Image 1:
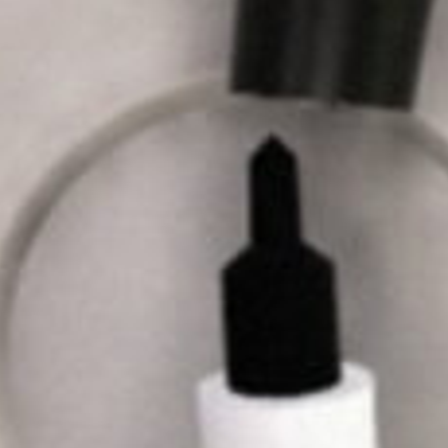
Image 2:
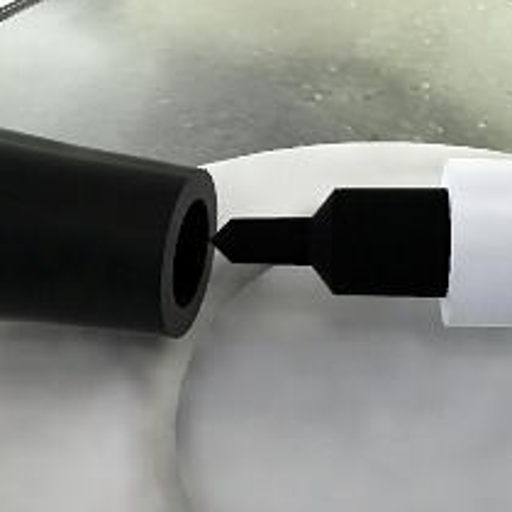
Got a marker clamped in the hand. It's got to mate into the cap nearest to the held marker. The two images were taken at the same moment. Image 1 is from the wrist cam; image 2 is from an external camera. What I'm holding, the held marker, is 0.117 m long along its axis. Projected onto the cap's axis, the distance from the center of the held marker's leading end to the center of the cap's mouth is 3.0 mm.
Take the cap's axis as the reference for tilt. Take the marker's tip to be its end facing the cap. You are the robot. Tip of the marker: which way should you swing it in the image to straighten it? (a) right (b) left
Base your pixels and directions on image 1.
a
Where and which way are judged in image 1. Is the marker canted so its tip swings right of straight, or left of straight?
Left
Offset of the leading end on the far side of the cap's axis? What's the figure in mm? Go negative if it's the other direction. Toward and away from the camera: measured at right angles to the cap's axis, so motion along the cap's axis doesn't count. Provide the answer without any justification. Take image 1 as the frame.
-4.9
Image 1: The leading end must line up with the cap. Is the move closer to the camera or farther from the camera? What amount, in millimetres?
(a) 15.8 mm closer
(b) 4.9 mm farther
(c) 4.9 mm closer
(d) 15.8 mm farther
b
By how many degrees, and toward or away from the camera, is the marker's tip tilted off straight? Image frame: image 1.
4 degrees, away from the camera.
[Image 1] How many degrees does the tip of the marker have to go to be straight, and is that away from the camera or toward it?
4°, toward the camera
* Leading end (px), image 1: (272, 133)
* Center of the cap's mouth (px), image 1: (320, 101)
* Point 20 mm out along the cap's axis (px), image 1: (297, 321)
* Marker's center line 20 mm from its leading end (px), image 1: (283, 370)
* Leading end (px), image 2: (208, 240)
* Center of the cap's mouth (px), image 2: (191, 253)
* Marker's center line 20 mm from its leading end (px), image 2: (434, 242)
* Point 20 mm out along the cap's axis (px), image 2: (399, 284)
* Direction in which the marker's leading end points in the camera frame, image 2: [-1.00, -0.01, -0.10]
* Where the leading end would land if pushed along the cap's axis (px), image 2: (174, 235)
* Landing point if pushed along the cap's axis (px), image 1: (276, 97)
